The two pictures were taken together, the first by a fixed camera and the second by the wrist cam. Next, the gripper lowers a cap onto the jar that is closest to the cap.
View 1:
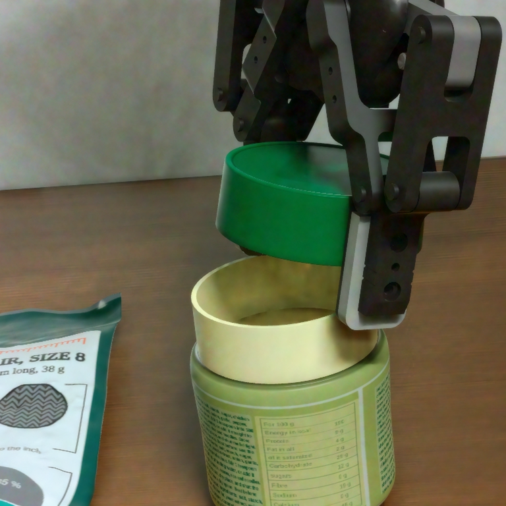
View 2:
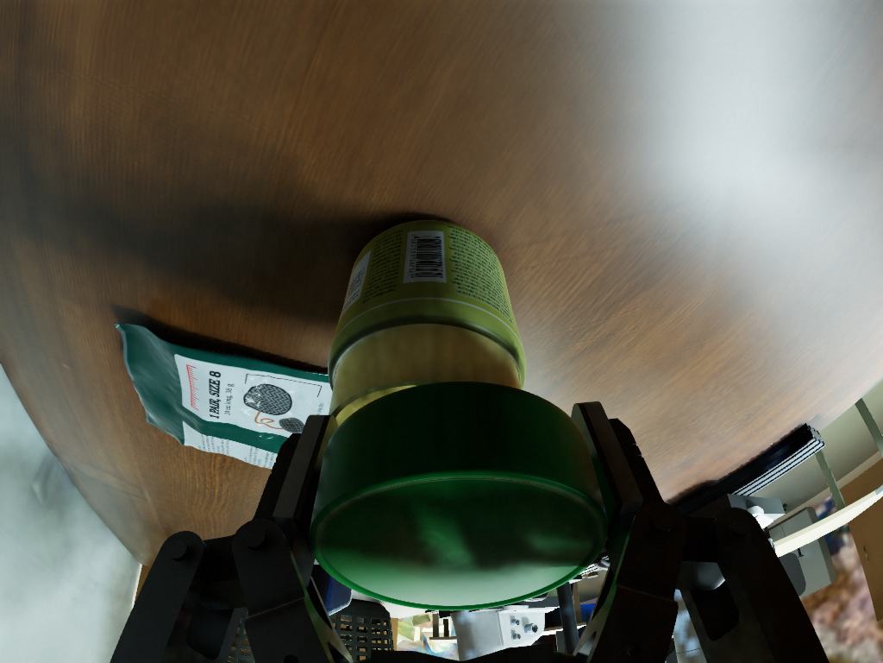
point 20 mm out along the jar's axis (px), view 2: (426, 503)
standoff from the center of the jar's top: 19.5 mm
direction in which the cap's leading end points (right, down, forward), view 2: [0.00, -0.52, 0.85]
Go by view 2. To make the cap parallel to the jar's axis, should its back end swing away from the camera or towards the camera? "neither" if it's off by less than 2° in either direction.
away
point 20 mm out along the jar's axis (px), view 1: (276, 232)
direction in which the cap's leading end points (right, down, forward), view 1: [-0.10, 0.95, 0.30]
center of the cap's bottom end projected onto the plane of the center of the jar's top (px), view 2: (454, 421)
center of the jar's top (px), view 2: (426, 443)
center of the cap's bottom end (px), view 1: (318, 233)
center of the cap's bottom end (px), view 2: (456, 484)
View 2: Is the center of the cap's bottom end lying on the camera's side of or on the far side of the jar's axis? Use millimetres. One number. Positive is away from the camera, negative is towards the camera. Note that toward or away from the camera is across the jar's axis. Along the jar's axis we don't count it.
-11.7
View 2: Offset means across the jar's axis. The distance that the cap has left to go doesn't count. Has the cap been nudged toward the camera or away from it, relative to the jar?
Toward it
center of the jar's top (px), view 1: (282, 287)
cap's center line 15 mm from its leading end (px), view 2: (458, 534)
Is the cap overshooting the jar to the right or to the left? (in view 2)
right
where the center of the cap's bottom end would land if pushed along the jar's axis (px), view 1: (323, 286)
